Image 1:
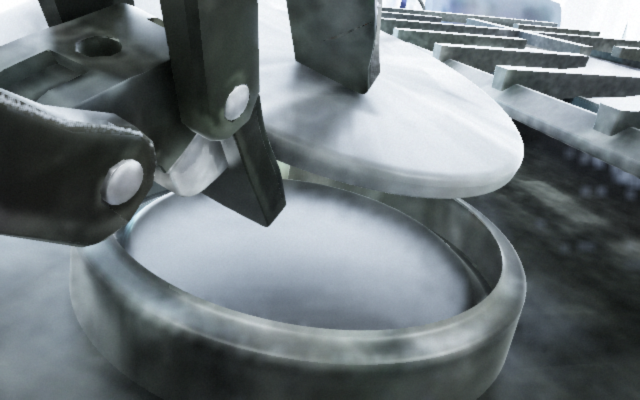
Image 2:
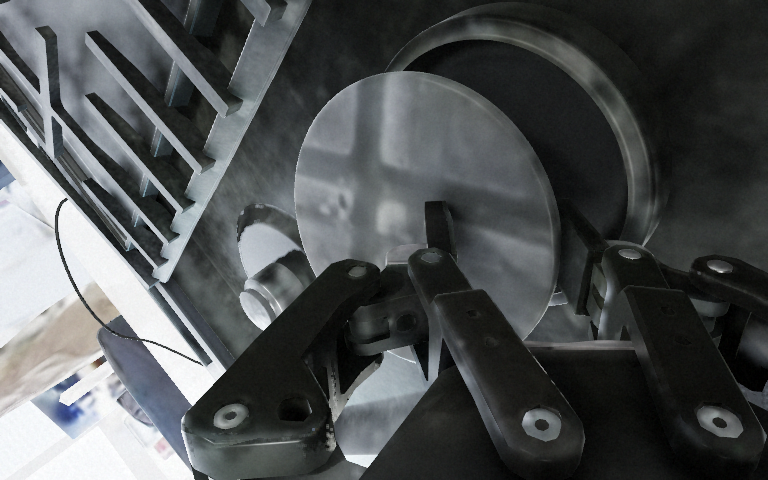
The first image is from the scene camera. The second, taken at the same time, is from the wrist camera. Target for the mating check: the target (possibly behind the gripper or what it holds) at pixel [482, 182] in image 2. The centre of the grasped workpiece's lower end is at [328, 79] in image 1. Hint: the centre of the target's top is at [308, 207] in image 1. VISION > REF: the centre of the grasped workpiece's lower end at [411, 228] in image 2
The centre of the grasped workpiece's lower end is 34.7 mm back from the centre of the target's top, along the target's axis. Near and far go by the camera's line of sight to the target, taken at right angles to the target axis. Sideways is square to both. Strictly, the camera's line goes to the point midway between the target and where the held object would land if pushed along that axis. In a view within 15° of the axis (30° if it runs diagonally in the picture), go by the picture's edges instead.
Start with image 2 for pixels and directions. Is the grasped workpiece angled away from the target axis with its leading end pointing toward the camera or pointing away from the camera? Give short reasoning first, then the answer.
If it were straight, the grasped workpiece would be seen about 50° from end-on
It's seen about 39° from end-on
Its tail end leans 50 - 39 = 11° toward the camera, so its leading end points away from the camera
So: Away
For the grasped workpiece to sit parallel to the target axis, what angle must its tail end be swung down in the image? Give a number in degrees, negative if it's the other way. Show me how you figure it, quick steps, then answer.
Leading end at [411, 228]
10 mm back along its center line: [395, 237]
If it were straight, that would be at [394, 241]
The difference has a component of 2.9 px up in the image
At about 2.79 px/mm, that's 2.9 / 2.79 = 1.0 mm
Its tail end leans asin(1.0 / 10) = 6° that way, so its leading end points down in the image
So: 6
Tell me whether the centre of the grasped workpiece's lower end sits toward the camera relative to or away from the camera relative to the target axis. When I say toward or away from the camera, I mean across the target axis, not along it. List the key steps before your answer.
Image 2: leading end at [411, 228], target at [482, 182]
Image 1: leading end at [328, 79], target at [308, 207]
Let g be the gap along the axis, d the offset away from image 2's camera, and s the offset downward in image 2
s ≈ -3.7 mm
In image 2 it looks 30.5 mm out along the axis: 0.64 g + 0.77 d + 0.01 s = 30.5
In image 1 it looks 36.3 mm out along the axis: 0.91 g + 0.38 d - 0.15 s = 36.3
Solving: g = 34.8 mm, d = 10.7 mm
So: Away
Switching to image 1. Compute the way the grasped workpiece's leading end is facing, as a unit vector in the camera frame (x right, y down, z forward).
[-0.32, 0.79, 0.52]
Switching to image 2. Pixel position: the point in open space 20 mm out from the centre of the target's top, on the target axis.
[455, 205]
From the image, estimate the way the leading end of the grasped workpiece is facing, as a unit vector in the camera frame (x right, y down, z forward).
[0.59, -0.32, 0.74]
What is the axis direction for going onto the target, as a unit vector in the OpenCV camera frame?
[0.63, -0.49, 0.60]
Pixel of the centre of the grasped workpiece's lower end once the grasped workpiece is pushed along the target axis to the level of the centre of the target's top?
[460, 188]
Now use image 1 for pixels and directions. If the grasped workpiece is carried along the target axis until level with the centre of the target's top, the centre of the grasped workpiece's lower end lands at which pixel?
[308, 192]
